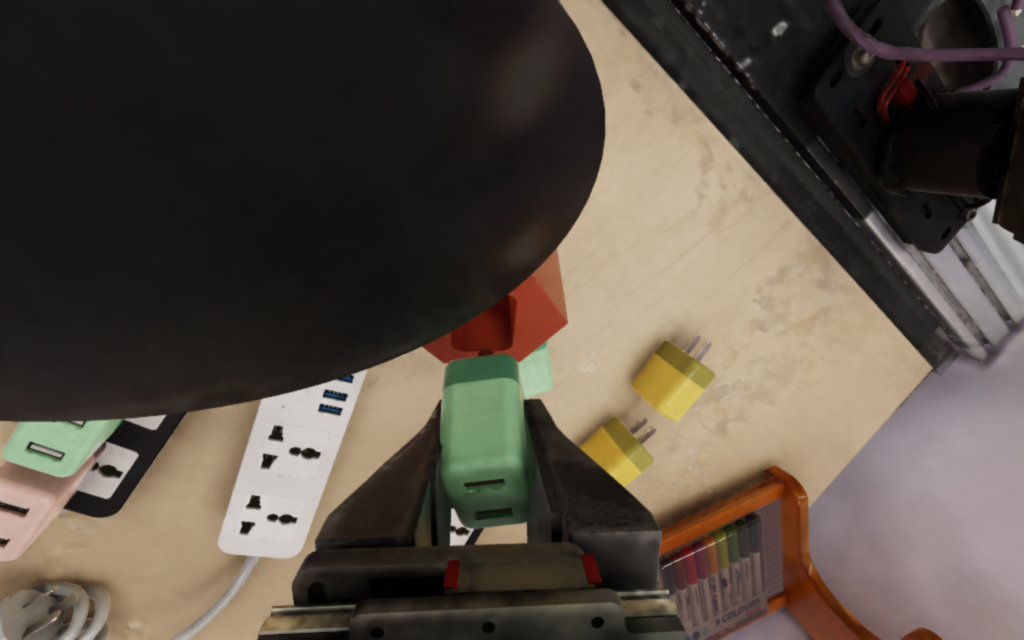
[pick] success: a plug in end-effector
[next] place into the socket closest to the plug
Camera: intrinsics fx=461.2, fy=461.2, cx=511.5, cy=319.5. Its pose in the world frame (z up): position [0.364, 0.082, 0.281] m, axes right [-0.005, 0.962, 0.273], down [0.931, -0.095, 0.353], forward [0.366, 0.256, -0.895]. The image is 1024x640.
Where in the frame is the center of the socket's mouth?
[482, 325]
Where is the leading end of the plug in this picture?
[488, 360]
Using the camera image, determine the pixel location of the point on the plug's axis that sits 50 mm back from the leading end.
[488, 467]
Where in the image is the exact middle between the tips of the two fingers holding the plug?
[491, 433]
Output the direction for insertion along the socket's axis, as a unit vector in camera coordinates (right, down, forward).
[-0.05, -0.81, 0.58]
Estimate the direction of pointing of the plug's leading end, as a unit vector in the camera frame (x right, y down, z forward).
[-0.04, -0.65, 0.76]
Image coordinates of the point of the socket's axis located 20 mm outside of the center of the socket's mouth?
[482, 365]
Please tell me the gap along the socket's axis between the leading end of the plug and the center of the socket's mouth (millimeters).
15.5 mm
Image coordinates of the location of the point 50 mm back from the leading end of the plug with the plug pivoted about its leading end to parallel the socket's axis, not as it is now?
[491, 482]
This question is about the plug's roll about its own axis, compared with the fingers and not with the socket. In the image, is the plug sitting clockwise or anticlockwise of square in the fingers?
anticlockwise
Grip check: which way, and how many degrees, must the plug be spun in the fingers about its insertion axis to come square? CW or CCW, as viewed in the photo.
CW 8.9°
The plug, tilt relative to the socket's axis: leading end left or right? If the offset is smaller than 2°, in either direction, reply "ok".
ok
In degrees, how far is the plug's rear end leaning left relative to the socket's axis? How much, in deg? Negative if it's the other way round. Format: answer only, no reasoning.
0.8
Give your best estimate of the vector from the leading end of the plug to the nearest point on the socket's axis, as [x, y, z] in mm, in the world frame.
[-3.1, -2.6, 1.5]
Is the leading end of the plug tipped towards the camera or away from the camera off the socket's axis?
Away
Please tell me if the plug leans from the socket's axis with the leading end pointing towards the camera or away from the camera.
Away
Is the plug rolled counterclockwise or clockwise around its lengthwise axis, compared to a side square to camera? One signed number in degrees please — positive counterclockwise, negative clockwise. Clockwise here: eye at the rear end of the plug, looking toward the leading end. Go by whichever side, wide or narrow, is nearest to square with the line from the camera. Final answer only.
9.7
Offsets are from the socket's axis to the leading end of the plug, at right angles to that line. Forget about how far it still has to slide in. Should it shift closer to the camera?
Yes
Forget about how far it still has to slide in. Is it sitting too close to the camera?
No
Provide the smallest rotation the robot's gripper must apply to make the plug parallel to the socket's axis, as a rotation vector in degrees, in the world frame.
[-1, 13, 3]
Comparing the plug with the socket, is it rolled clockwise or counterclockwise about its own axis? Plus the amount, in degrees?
Counterclockwise, 10.5°
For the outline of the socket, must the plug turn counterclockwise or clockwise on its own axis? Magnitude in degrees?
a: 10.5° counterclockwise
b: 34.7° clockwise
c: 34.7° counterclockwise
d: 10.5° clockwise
d
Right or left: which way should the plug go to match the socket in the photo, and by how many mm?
Left, 2.2 mm
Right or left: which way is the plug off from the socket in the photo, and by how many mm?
Right, 2.2 mm
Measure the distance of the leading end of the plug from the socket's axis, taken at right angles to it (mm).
4.3 mm
